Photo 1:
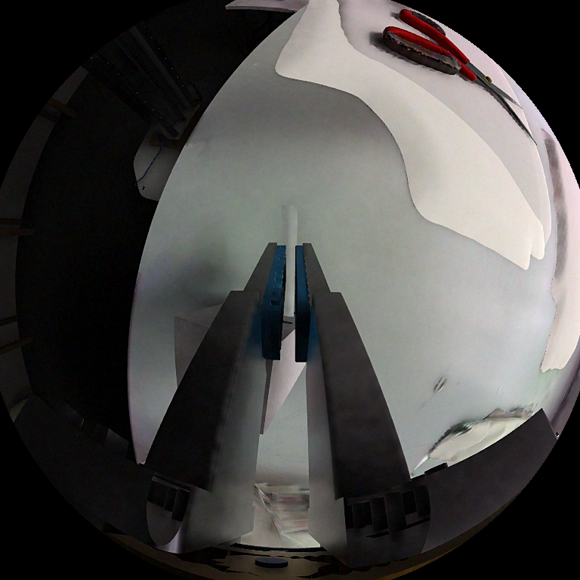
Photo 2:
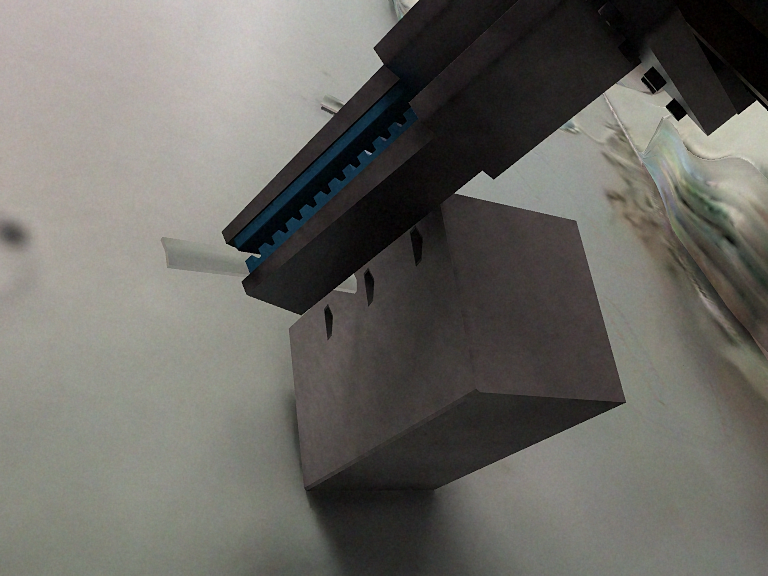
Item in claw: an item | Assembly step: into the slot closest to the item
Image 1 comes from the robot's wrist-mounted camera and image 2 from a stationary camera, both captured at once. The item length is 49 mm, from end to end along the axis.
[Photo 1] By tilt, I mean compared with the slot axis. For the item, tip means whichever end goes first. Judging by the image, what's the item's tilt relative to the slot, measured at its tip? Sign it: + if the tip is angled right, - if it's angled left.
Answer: 8°
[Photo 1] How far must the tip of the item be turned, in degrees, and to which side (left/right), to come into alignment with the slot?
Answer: 8 degrees, left
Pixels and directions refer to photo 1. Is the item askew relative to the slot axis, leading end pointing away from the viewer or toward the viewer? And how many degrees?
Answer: 9° away
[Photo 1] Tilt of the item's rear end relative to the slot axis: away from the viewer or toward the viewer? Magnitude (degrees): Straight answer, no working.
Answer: 9° toward
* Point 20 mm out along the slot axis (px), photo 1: (289, 277)
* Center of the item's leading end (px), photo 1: (288, 315)
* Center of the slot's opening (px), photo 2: (370, 285)
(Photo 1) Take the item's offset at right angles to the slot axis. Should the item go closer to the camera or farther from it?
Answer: Closer
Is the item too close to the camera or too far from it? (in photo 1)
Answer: Too far
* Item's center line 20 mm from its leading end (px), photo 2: (285, 271)
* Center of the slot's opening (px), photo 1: (282, 321)
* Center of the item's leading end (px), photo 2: (354, 282)
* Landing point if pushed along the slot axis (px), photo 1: (287, 321)
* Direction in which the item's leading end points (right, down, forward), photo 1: [-0.01, 0.96, 0.28]
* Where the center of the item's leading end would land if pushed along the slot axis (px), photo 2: (364, 283)
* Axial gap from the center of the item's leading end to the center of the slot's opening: 2.6 mm
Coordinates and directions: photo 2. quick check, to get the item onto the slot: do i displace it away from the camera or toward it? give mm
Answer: toward the camera, 2.6 mm
